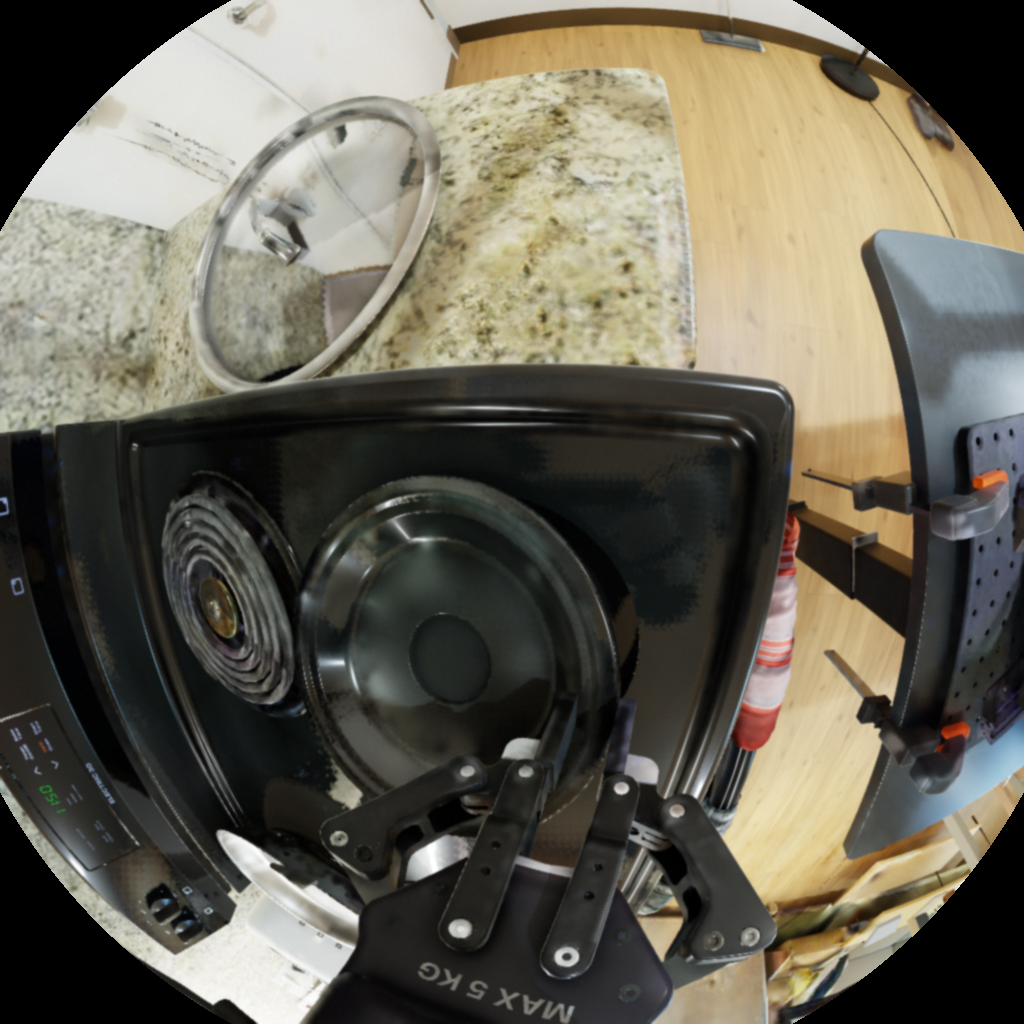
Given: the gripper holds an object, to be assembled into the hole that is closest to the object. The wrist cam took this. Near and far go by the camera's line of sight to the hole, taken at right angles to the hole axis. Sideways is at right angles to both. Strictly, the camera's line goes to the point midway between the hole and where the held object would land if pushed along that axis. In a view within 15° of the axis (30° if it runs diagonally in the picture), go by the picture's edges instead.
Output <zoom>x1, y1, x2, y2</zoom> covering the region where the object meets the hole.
<zoom>230, 370, 800, 940</zoom>
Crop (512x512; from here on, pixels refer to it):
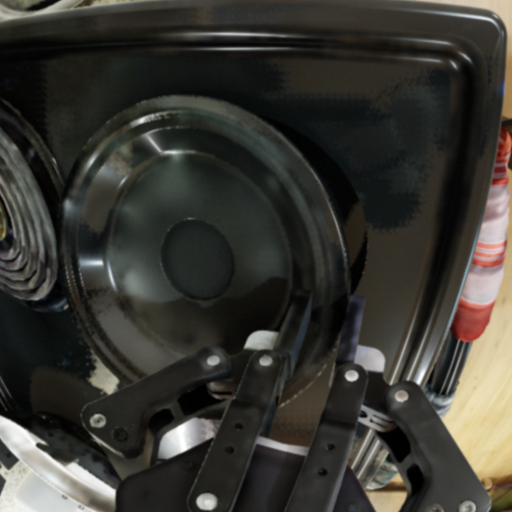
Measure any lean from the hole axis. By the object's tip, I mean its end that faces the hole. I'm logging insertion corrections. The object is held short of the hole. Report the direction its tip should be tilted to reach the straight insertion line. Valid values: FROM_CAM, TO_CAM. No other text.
TO_CAM
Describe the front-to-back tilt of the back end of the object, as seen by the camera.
Leaning toward the camera
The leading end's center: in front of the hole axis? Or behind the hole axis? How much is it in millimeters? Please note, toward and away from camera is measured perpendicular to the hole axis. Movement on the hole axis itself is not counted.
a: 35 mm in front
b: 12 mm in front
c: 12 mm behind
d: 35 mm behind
c
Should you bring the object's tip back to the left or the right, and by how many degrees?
The left, 14°
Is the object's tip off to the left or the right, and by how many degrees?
The right, 14°
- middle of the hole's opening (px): (230, 243)
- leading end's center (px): (199, 259)
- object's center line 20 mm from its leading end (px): (182, 265)
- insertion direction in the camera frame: [0.26, -0.17, 0.95]
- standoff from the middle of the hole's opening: 18 mm
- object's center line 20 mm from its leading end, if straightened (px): (185, 276)
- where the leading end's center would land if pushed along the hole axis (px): (209, 246)
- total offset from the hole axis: 15 mm
